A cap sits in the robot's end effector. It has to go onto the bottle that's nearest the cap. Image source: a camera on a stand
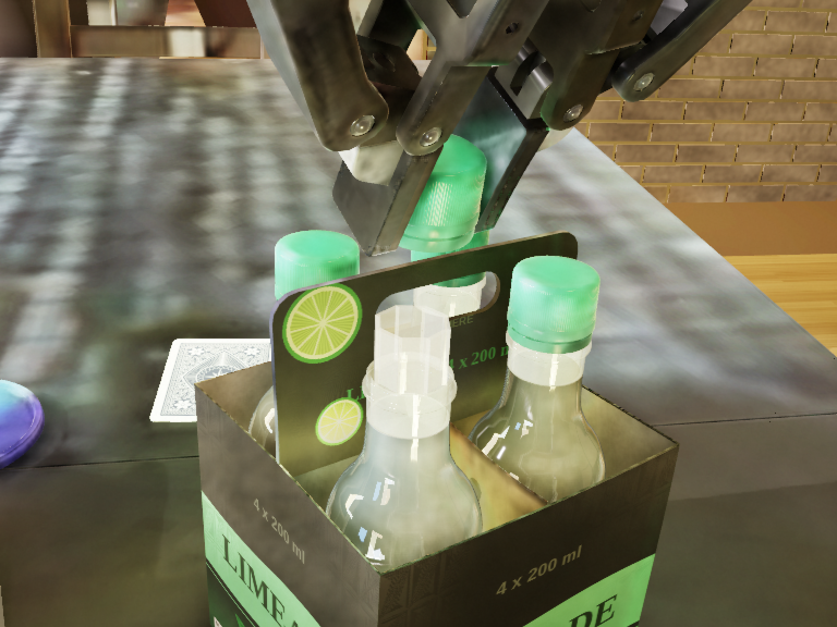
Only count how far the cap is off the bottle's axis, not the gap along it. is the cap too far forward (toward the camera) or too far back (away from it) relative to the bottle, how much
too far forward, 1.3 mm

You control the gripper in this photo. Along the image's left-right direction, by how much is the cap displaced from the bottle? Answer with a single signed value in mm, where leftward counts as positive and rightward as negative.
-1.6 mm

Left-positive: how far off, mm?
-1.6 mm

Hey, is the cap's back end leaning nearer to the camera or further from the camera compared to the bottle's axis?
Nearer

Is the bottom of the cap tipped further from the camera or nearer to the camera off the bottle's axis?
Further

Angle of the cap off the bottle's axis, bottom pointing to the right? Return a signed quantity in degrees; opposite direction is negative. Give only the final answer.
-5

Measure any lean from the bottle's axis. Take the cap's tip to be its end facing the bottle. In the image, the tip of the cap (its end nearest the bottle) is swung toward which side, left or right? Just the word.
left

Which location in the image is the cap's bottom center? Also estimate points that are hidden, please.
[423, 226]

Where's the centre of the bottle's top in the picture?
[412, 322]

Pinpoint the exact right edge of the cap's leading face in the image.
[473, 232]

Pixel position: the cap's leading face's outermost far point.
[425, 202]

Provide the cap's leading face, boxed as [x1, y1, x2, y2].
[372, 201, 473, 253]

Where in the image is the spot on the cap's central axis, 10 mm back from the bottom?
[428, 190]

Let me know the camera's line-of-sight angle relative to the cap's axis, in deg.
60

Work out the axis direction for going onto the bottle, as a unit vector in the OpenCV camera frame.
[-0.04, 0.89, 0.46]

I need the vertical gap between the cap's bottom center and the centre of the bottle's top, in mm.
27.9

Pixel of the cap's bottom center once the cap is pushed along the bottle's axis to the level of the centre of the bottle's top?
[418, 324]
